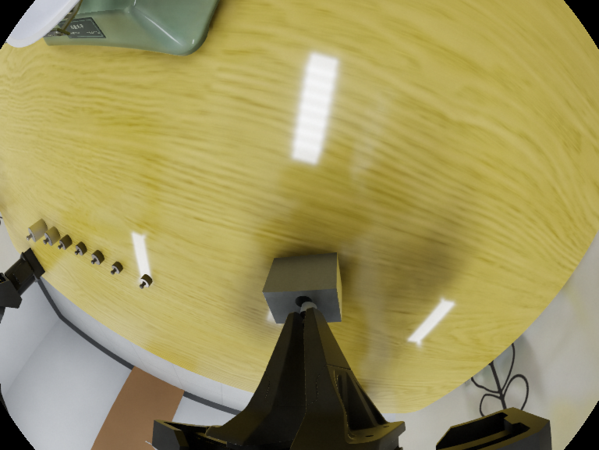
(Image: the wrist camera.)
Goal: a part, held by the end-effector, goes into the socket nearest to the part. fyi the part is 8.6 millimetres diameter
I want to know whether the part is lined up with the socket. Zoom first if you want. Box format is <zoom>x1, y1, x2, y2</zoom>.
<zoom>260, 240, 360, 340</zoom>
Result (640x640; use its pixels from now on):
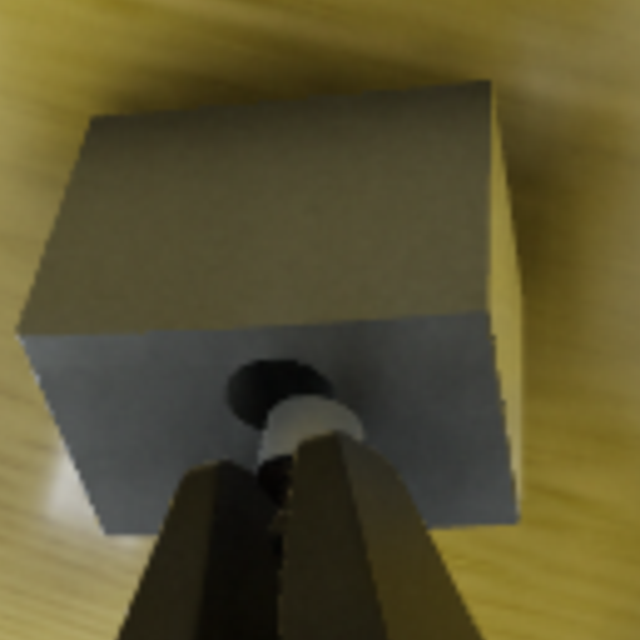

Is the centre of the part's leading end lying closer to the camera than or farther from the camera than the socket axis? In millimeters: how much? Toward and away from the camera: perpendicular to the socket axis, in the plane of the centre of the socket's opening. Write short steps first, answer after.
Leading end at (315, 424), socket at (281, 398)
Gap along the axis ≈ 1.9 mm
Pushed straight in, it lands at (318, 408)
Its miss has a component of 5.2 px farther from the camera
Scale that way ≈ 7.36 px/mm
Offset = 5.2 / 7.36 = 0.7 mm
So: 0.7 mm farther

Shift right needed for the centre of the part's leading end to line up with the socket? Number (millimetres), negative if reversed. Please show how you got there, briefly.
Leading end at (315, 424), socket at (281, 398)
Gap along the axis ≈ 1.9 mm
Pushed straight in, it lands at (318, 408)
Its miss has a component of 38.2 px right
Scale that way ≈ 11.16 px/mm
Offset = 38.2 / 11.16 = 3.4 mm
So: -3.4

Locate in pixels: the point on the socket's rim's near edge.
(286, 359)

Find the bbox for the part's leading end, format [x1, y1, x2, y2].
[268, 393, 363, 455]

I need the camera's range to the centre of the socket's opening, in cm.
13.8 cm

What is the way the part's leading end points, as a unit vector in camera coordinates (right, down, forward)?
[0.18, -0.50, 0.85]

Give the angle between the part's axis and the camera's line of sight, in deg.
50

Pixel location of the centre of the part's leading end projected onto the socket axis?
(278, 414)
